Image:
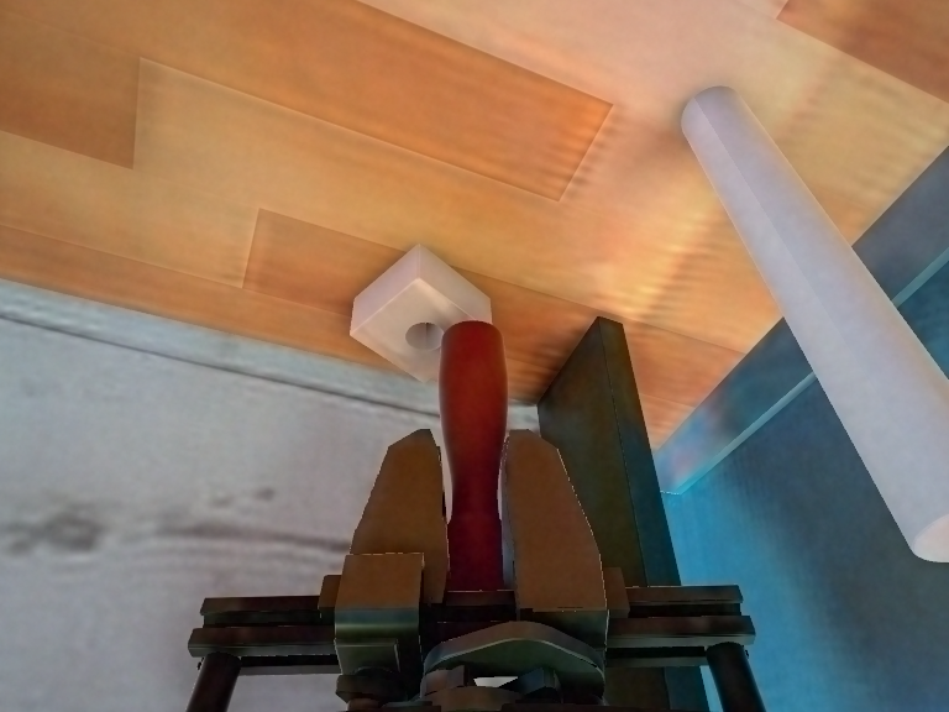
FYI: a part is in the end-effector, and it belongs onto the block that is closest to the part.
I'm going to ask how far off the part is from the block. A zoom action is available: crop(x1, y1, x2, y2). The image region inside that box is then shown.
crop(280, 120, 710, 550)
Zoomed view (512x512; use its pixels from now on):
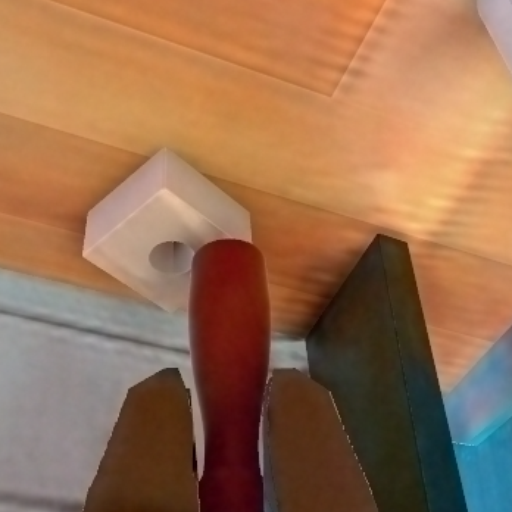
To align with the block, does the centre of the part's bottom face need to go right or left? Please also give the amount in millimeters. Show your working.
Leading end at (228, 261), block at (168, 256)
Gap along the axis ≈ 6.6 mm
Pushed straight on, it lands at (227, 242)
Its miss has a component of 59.6 px right
Scale that way ≈ 4.18 px/mm
Offset = 59.6 / 4.18 = 14.3 mm
Answer: left, 14.3 mm
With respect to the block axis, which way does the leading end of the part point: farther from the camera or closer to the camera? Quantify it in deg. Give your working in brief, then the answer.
Leading end at (228, 261)
50 mm back along its center line: (231, 461)
If it were straight, that would be at (238, 444)
The difference has a component of 17.6 px farther from the camera
At about 2.91 px/mm, that's 17.6 / 2.91 = 6.0 mm
Its rear end leans asin(6.0 / 50) = 7° that way, so its leading end points closer to the camera
Answer: closer, 7°
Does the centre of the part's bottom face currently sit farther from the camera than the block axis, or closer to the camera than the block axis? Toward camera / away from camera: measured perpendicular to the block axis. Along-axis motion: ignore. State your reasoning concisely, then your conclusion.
Leading end at (228, 261), block at (168, 256)
Gap along the axis ≈ 6.6 mm
Pushed straight on, it lands at (227, 242)
Its miss has a component of 13.1 px closer to the camera
Scale that way ≈ 3.07 px/mm
Offset = 13.1 / 3.07 = 4.3 mm
Answer: closer
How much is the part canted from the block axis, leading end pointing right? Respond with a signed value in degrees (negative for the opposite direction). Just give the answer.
1
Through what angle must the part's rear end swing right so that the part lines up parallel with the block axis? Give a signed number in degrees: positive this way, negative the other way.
1
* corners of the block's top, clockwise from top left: (80, 256), (164, 187), (255, 256), (171, 315)
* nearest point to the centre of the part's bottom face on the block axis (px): (167, 275)
